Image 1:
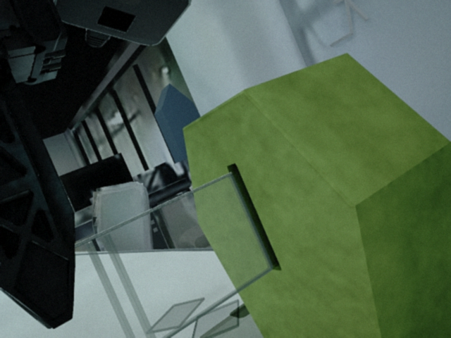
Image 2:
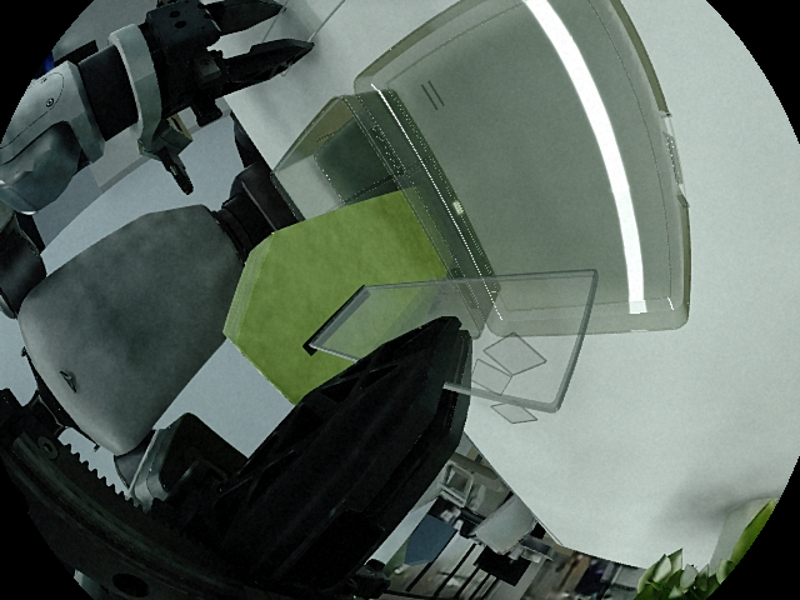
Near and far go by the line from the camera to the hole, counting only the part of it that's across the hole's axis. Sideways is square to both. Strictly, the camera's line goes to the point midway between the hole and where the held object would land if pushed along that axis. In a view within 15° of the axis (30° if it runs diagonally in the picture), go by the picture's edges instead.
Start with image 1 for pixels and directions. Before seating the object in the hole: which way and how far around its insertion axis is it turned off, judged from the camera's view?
counterclockwise 2°

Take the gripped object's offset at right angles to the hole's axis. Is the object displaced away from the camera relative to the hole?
No

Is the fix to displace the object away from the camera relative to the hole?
Yes

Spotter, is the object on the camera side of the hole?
Yes
